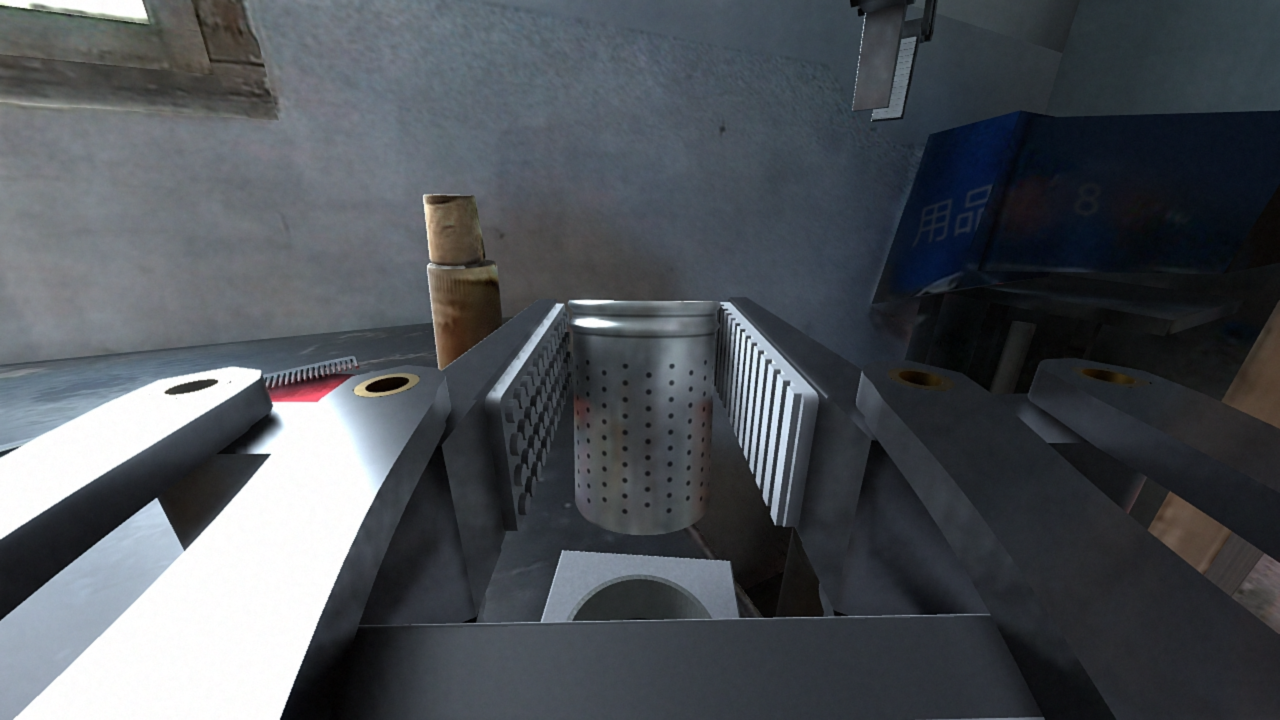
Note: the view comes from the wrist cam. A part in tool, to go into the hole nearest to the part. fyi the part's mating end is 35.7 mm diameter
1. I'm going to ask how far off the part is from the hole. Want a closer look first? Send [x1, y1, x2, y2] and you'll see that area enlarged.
[300, 0, 1020, 720]
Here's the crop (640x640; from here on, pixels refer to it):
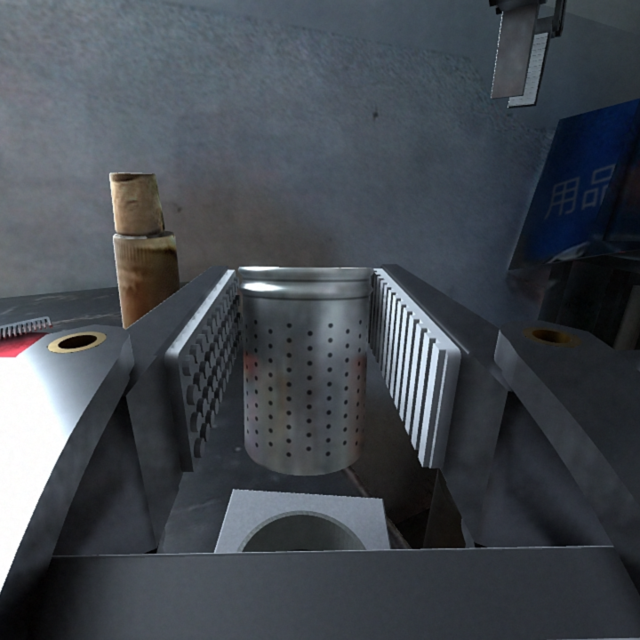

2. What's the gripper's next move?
Tilt the part's tail end 14 degrees closer to the camera, pivoting on its leading end. Shift the part 13 mm closer to the camera. Then guide it straight in.
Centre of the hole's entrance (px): [302, 572]
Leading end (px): [304, 446]
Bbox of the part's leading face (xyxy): [245, 422, 363, 479]
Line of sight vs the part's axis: 63 degrees
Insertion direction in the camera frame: [-0.01, 0.93, 0.37]
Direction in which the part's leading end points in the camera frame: [-0.01, 0.99, 0.14]

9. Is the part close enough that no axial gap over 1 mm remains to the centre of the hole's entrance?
No
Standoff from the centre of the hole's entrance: 37 mm
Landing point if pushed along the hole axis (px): [302, 533]
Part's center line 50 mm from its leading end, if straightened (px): [307, 288]
